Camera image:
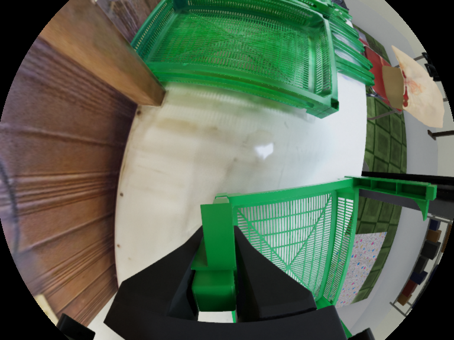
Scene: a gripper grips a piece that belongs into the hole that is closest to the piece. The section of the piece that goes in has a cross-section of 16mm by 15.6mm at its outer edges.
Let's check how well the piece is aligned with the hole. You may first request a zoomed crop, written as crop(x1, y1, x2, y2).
crop(170, 140, 270, 240)
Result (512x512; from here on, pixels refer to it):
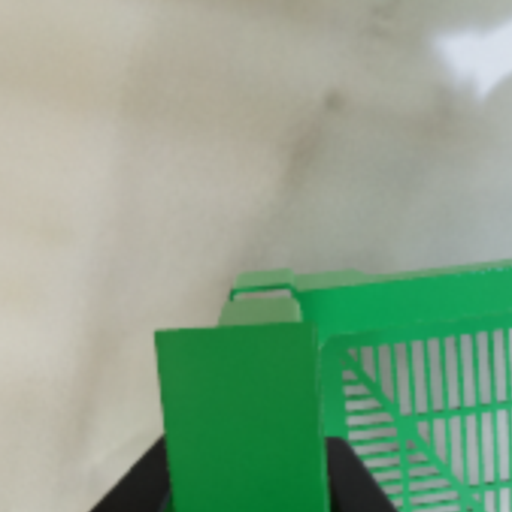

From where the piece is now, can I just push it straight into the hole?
Yes. It's lined up and straight, so push it straight in.

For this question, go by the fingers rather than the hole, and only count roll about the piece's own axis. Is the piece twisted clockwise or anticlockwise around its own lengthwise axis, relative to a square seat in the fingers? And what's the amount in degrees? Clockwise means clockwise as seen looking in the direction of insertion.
6.3° anticlockwise
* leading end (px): (265, 325)
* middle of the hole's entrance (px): (265, 319)
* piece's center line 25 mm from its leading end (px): (263, 348)
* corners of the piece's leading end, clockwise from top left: (234, 299), (292, 295), (296, 351), (238, 355)
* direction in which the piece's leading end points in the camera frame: [-0.01, -0.01, 1.00]
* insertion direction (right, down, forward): [0.00, -0.03, 1.00]
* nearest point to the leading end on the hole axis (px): (264, 325)
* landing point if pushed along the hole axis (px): (266, 319)
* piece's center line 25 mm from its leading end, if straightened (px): (262, 350)
